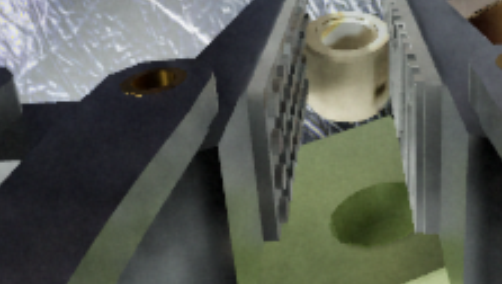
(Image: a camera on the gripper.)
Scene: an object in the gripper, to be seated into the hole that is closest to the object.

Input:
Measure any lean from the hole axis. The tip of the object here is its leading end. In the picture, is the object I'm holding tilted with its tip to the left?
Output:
Yes

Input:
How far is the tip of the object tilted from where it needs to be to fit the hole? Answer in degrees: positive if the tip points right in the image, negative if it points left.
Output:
-11°
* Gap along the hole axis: 26 mm
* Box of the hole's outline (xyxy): [329, 181, 430, 246]
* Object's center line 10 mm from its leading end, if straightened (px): [337, 52]

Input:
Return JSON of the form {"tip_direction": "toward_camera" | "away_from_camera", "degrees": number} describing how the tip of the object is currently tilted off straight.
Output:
{"tip_direction": "away_from_camera", "degrees": 22}
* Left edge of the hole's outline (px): [329, 226]
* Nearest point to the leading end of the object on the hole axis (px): [349, 101]

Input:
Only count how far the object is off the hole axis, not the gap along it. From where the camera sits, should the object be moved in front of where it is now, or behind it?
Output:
in front

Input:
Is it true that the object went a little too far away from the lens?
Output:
Yes
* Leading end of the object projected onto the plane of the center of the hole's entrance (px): [377, 199]
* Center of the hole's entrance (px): [379, 211]
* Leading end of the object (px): [348, 94]
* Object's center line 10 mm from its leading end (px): [347, 58]
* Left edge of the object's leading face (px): [305, 100]
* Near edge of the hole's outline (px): [388, 243]
